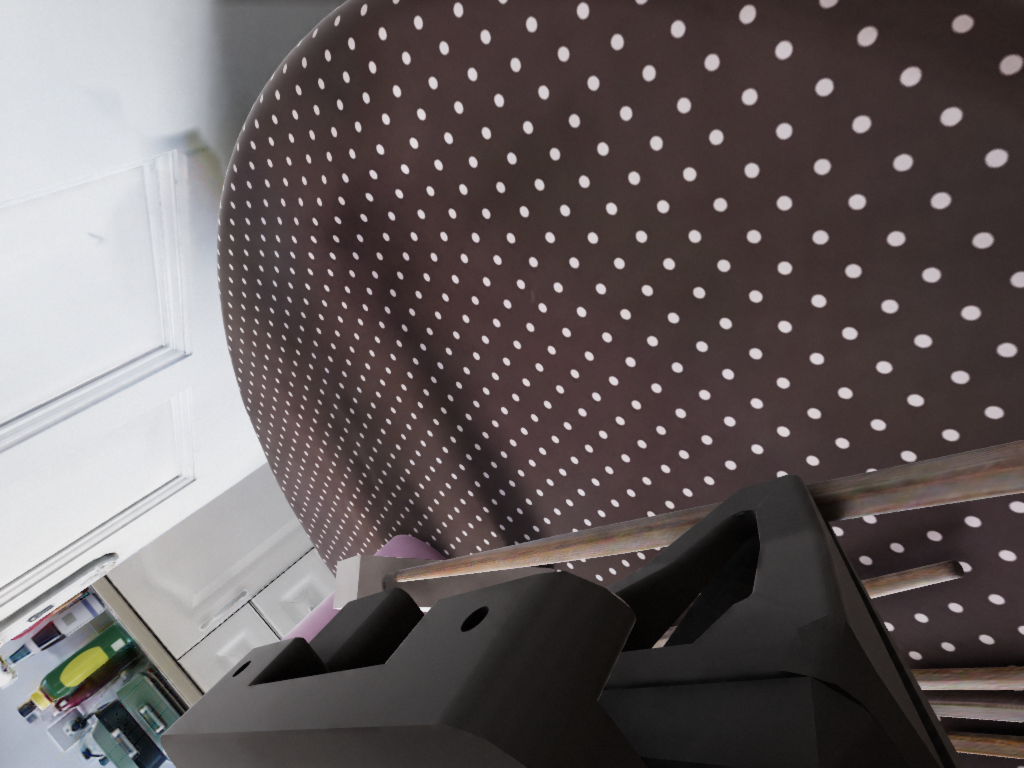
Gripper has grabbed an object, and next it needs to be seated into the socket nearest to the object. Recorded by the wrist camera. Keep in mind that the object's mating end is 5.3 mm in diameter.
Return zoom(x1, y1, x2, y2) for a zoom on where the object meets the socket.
zoom(350, 530, 450, 630)
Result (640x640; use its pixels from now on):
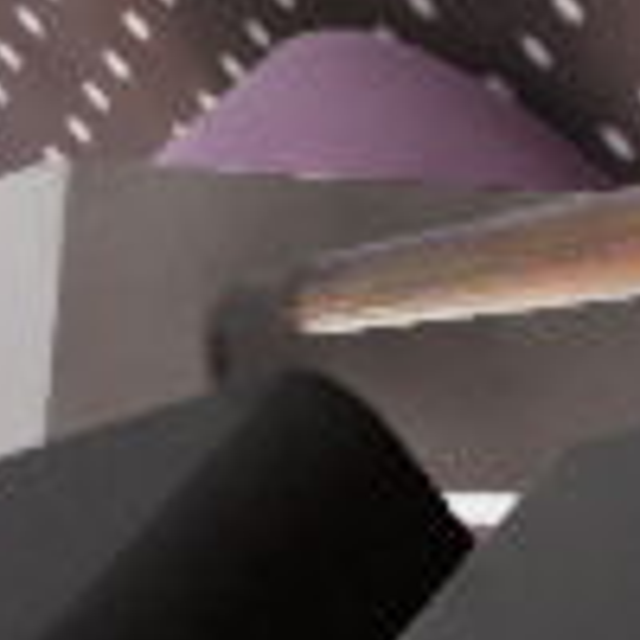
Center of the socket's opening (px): (269, 343)
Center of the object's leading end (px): (313, 295)
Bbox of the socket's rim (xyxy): [202, 271, 334, 416]
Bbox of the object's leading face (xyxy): [280, 259, 345, 332]
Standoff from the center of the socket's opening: 0.39 cm
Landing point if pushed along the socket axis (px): (290, 300)
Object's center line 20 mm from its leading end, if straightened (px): (437, 268)
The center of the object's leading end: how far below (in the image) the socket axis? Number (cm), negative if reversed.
-0.24
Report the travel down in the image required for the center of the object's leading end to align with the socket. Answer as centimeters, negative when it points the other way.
+0.24
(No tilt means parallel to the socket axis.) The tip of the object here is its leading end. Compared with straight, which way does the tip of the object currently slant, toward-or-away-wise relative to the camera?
Toward the camera
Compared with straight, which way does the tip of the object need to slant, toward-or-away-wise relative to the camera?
Away from the camera
